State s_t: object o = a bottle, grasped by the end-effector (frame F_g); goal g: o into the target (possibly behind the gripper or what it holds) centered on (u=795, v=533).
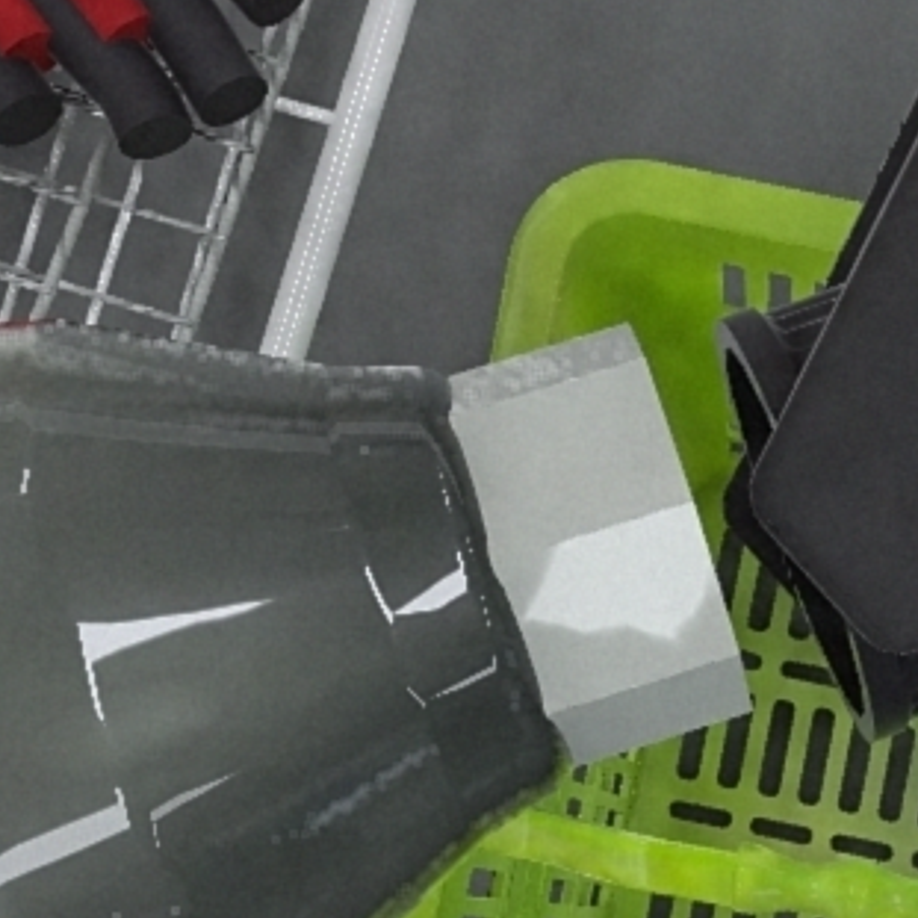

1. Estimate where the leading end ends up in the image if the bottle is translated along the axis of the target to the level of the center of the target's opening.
[789, 481]
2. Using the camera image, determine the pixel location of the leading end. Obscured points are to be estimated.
[692, 517]
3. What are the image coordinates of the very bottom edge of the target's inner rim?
[863, 717]
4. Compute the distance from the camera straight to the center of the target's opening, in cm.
14.0 cm
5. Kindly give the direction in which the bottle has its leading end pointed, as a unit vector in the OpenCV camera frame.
[0.95, -0.30, 0.08]
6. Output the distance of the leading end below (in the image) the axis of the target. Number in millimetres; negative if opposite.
-3.5
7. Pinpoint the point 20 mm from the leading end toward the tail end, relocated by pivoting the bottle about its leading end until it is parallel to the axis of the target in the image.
[407, 622]
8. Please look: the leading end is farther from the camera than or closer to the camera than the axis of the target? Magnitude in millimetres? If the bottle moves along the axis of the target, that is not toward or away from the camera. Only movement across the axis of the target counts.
Hard to tell from this view: probably between 14.0 mm closer and 3.0 mm closer. I'd look again from closer, or from another side.
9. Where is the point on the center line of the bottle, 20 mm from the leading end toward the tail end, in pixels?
[402, 606]
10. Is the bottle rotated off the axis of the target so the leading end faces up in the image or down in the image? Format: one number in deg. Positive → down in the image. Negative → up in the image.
3
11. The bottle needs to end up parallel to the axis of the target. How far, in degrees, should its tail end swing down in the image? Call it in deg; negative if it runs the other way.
3
